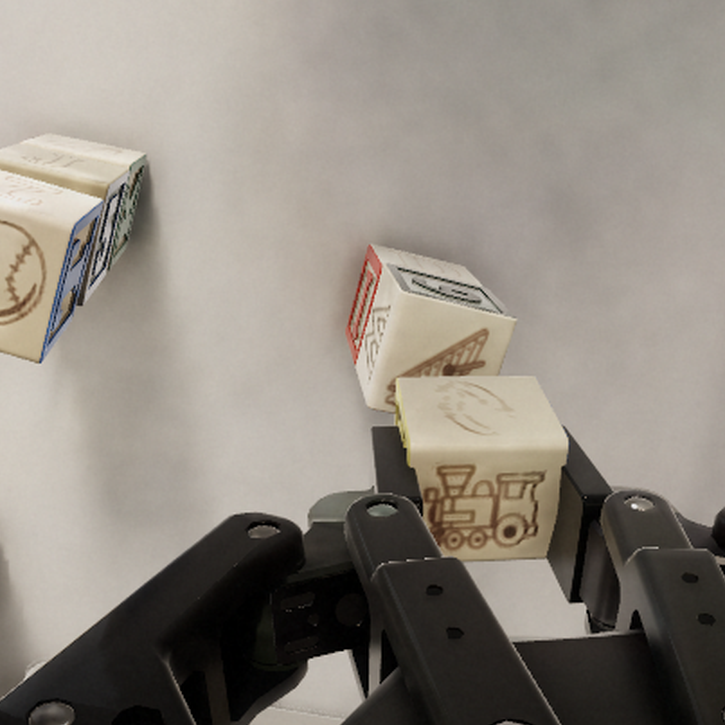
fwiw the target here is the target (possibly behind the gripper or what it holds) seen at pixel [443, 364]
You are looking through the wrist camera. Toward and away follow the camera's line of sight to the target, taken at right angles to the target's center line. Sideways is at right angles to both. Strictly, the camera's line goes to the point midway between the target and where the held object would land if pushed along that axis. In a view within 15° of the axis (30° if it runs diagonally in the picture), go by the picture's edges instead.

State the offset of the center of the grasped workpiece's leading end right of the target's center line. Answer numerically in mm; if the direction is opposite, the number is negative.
-3.7
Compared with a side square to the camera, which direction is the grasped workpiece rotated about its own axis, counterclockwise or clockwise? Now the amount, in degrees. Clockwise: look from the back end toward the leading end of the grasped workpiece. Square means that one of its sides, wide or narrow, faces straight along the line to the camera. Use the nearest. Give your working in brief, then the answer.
Across its leading end, its midline runs from (394, 433) to (527, 430)
Square to the camera, that would run from (397, 452) to (526, 411)
So it's rolled about 19° clockwise
=> Clockwise, 19 deg
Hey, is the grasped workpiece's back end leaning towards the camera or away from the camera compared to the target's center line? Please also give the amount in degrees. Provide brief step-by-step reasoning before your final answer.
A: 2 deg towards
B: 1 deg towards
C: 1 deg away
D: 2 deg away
If it were straight, the grasped workpiece would be seen about 29° from end-on
It's seen about 31° from end-on
Its back end leans 31 - 29 = 2° away from the camera, so its leading end points towards the camera
=> D
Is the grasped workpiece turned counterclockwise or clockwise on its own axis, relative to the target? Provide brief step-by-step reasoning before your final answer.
Across its leading end, its midline runs from (394, 433) to (527, 430)
Matched to the target, that would run from (396, 417) to (523, 446)
So it's rolled about 15° counterclockwise
=> Counterclockwise
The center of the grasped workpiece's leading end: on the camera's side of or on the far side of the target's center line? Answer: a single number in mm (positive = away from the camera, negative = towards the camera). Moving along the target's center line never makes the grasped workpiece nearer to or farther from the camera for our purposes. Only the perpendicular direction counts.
6.6
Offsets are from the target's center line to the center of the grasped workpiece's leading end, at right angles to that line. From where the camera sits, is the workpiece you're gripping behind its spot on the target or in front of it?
Behind
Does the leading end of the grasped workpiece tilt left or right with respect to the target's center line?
Right
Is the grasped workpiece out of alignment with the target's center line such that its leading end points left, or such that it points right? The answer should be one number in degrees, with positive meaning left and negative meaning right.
-5
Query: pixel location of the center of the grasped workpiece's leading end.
(461, 431)
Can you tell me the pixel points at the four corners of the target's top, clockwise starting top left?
(401, 290), (520, 319), (480, 433), (366, 409)
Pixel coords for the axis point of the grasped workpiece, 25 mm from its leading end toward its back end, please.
(481, 495)
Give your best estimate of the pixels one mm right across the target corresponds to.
4.2
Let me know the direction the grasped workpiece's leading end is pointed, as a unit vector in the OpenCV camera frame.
[-0.02, -0.49, 0.87]
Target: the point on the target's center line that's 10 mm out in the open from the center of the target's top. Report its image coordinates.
(452, 380)
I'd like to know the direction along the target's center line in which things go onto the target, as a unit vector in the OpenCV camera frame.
[-0.08, -0.42, 0.90]
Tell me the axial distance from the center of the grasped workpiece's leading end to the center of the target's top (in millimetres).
21.7 mm
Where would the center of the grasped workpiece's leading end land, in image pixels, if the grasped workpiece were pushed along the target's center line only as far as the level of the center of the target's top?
(442, 393)
